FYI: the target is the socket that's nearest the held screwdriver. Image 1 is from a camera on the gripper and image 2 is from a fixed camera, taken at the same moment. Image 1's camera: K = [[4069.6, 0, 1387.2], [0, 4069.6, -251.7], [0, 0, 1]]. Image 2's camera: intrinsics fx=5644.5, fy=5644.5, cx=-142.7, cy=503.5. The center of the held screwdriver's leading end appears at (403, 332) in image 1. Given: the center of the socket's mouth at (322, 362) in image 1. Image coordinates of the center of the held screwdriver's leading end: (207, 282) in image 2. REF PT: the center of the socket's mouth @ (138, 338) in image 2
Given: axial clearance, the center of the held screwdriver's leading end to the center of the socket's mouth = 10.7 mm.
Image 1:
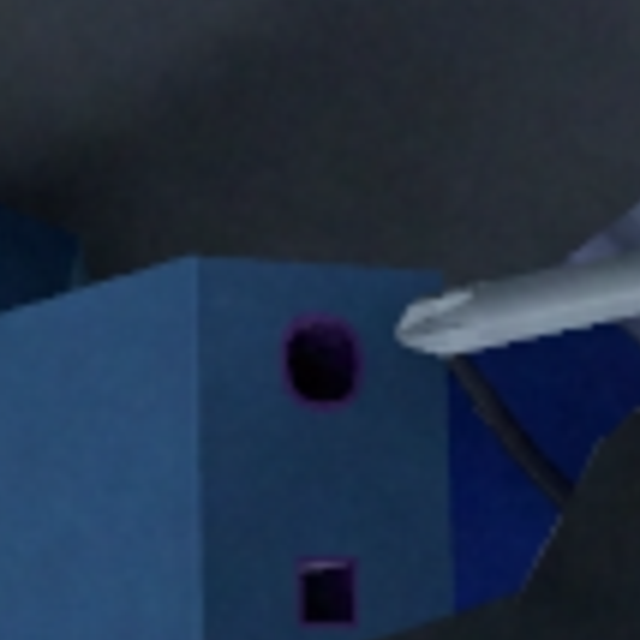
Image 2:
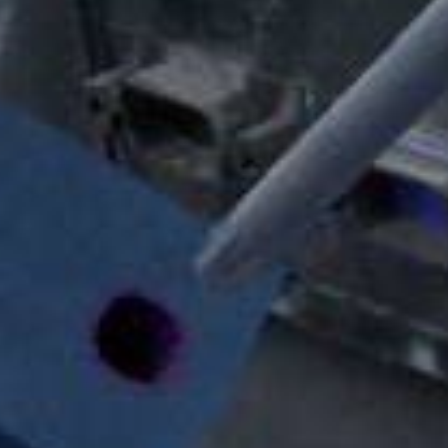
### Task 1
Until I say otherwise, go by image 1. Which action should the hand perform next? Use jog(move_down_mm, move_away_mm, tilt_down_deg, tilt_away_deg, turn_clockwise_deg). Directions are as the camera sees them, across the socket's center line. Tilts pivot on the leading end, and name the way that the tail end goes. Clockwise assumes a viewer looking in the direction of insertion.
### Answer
jog(0.6, 0.5, -2, 2, 0)
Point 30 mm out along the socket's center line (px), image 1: (582, 292)
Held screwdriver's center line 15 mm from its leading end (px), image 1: (532, 304)
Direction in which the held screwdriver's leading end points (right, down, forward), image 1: [-0.74, 0.22, 0.64]
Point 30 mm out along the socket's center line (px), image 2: (315, 188)
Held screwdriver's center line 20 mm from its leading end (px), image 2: (320, 167)
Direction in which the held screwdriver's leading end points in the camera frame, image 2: [-0.29, 0.32, 0.90]
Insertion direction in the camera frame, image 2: [-0.32, 0.28, 0.91]
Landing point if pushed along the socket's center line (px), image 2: (147, 333)
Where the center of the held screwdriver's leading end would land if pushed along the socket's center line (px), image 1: (314, 356)
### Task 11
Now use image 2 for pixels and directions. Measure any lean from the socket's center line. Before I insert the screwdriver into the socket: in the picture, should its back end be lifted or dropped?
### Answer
Dropped
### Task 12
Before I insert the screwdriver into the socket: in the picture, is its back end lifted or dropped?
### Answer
Lifted
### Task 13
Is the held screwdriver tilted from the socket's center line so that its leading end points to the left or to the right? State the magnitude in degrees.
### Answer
2 degrees right
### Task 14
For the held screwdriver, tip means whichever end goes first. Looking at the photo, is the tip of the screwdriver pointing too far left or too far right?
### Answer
It's pointing too far right.
